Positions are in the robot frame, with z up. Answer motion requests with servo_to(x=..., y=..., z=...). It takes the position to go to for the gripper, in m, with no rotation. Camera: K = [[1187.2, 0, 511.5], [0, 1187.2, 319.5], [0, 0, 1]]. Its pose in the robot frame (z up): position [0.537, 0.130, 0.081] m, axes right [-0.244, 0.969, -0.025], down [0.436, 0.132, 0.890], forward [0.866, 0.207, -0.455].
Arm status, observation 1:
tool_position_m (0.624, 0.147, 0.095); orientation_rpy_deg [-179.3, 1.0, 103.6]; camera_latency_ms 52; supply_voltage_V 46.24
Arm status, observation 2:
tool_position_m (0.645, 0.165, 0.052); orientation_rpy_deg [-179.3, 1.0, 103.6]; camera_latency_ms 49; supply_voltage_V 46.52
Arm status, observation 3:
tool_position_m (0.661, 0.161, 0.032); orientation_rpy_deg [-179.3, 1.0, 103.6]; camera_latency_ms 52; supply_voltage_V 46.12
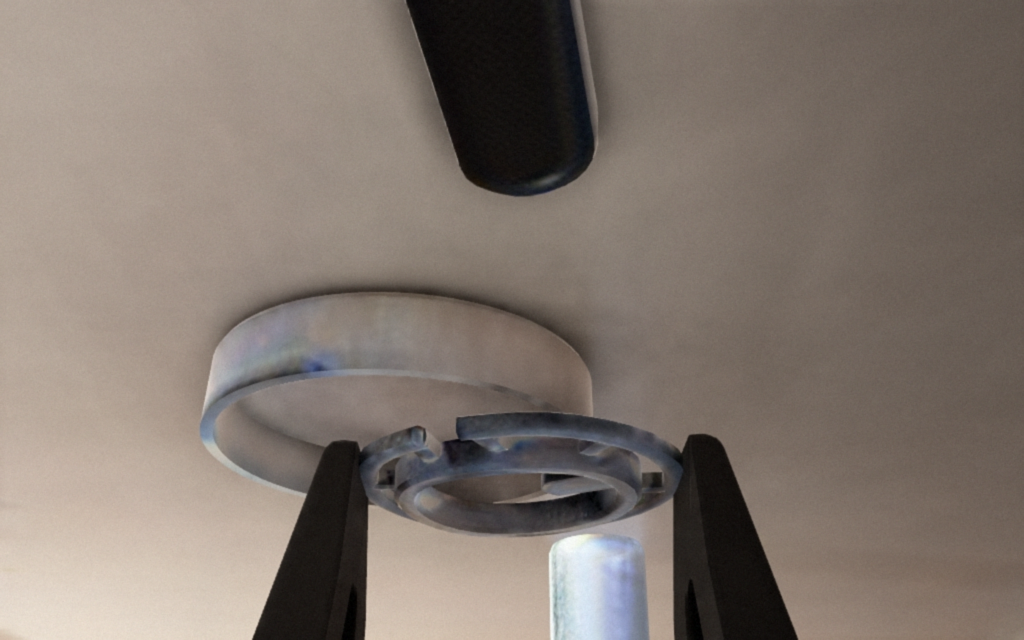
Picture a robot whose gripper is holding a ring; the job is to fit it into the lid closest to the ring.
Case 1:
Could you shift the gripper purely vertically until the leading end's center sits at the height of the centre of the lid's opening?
servo_to(x=0.661, y=0.161, z=0.029)

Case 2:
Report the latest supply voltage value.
46.12 V

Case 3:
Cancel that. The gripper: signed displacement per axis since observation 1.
(0.037, 0.014, -0.063)
